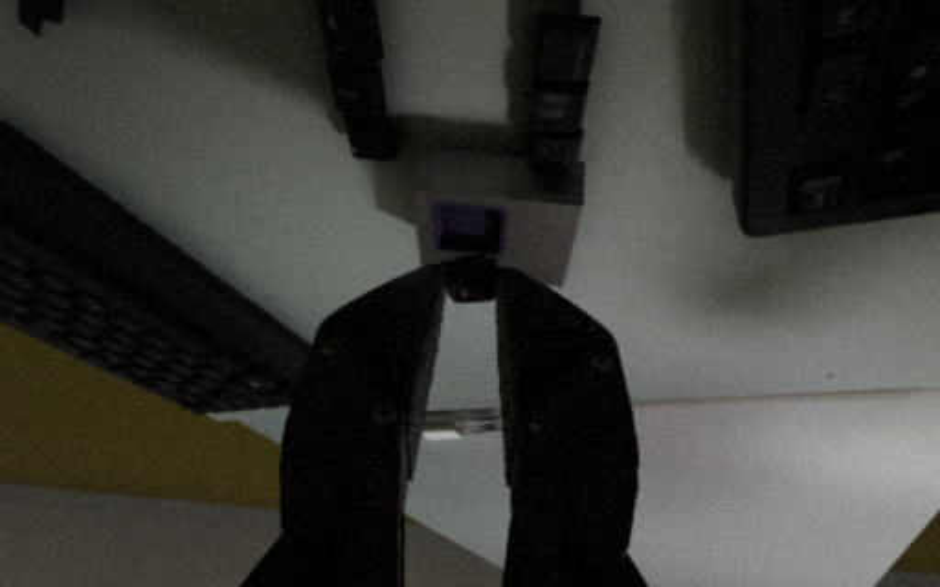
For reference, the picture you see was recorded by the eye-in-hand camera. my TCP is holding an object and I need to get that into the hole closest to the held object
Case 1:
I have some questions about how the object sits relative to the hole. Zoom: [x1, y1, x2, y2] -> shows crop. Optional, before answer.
[370, 160, 560, 350]
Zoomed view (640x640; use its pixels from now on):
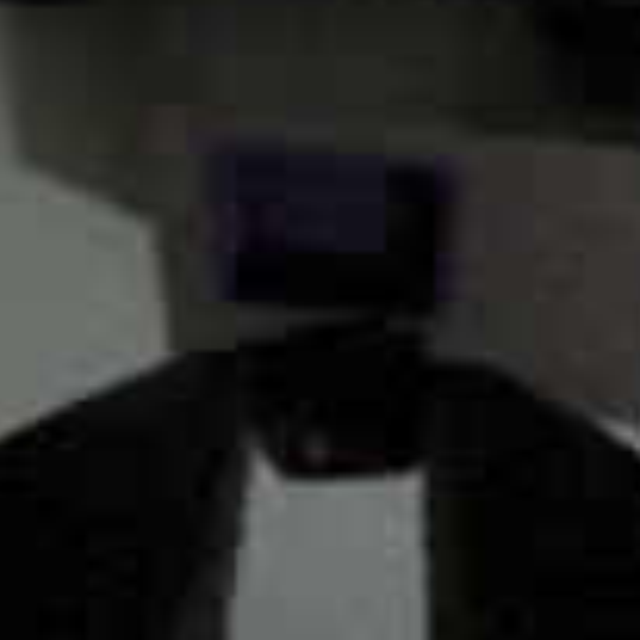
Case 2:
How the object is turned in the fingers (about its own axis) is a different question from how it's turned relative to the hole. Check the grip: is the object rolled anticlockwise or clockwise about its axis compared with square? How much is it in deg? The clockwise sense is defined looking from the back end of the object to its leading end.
anticlockwise, 9 degrees
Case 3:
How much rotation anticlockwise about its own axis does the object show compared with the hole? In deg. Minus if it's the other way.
8
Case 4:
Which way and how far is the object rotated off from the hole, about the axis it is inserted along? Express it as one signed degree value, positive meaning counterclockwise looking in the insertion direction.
+8°
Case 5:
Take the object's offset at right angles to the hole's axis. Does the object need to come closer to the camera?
No.
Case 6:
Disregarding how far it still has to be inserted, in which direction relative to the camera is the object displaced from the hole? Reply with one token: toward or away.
toward
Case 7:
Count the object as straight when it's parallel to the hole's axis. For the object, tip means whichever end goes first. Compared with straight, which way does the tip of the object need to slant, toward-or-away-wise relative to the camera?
Toward the camera
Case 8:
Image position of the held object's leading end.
[342, 356]
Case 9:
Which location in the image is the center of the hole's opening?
[331, 239]
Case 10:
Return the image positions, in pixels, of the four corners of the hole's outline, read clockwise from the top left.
[218, 151], [443, 173], [434, 319], [230, 298]
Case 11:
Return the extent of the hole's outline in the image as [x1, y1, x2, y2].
[218, 151, 443, 319]
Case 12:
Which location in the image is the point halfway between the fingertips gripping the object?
[341, 386]
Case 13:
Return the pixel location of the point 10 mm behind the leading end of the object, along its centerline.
[339, 432]
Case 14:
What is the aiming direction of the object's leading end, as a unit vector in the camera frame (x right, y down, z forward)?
[0.03, -0.77, 0.64]
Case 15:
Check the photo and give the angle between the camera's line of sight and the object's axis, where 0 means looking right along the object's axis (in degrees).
47 degrees
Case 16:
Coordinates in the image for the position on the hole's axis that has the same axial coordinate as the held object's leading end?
[300, 396]
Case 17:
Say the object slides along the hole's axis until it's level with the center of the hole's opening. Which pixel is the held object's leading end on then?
[371, 196]
